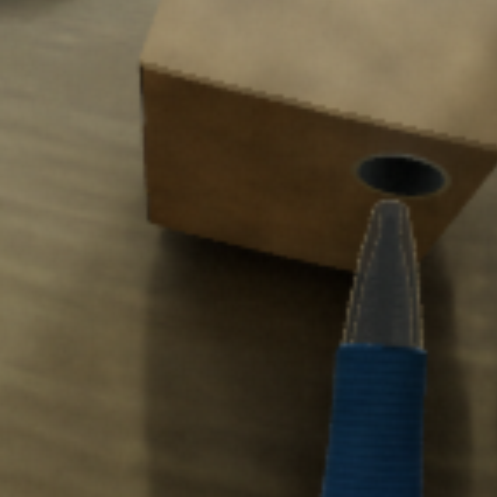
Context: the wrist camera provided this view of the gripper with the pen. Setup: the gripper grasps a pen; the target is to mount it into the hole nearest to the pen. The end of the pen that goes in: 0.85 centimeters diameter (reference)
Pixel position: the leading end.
(391, 203)
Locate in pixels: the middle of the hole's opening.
(400, 176)
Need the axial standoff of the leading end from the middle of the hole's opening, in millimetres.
2 mm
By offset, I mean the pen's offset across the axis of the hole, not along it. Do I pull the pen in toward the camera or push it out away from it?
Pull it in toward the camera, 4 mm.
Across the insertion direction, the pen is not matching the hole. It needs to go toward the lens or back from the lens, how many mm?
Toward the lens, 4 mm.
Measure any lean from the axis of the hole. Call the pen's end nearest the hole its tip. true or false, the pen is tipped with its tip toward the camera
true
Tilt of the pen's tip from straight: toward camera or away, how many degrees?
Toward, 11°
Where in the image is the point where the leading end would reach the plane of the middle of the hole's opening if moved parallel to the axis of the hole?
(393, 190)
